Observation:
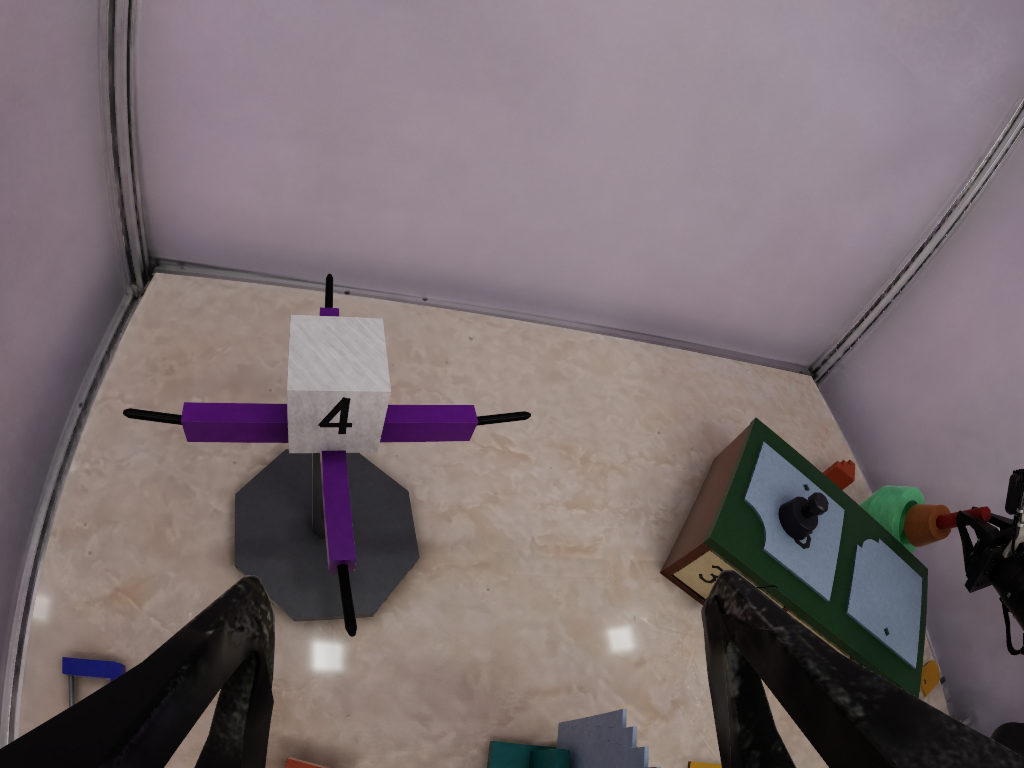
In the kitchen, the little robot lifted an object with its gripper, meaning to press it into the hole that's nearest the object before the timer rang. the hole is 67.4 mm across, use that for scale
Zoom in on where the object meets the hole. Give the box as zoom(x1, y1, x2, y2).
zoom(824, 420, 1024, 620)
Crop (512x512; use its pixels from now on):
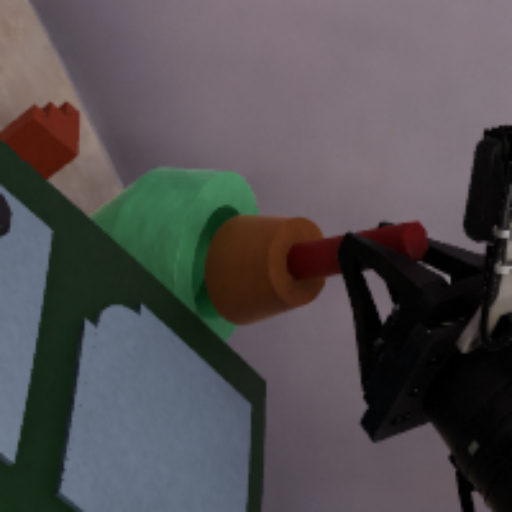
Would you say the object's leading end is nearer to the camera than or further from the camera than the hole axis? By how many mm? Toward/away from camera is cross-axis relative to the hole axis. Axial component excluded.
Unclear from this view: probably between 15.0 mm nearer and 1.0 mm nearer. A closer look or another angle would help.
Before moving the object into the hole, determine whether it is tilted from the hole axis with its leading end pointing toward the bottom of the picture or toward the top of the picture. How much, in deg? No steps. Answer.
8.6° down
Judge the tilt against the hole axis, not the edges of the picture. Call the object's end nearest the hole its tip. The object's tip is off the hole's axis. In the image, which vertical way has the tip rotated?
Down
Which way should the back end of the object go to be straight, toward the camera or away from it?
Away from the camera, by 23.7°.
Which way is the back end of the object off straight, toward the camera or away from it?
Toward the camera, by 23.7°.
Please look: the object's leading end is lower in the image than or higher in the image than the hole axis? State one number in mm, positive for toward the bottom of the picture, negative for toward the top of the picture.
2.5
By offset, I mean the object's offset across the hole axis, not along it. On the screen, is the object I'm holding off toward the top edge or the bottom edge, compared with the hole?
bottom
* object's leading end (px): (245, 269)
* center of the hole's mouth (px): (220, 262)
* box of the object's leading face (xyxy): [204, 214, 284, 325]
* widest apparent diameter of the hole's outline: 116 px
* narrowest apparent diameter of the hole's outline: 52 px
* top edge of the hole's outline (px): (228, 205)
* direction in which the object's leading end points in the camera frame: [0.10, 0.31, 0.94]
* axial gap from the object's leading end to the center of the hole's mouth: 22.6 mm
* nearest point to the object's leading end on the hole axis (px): (250, 266)
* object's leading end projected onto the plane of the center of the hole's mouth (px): (214, 266)
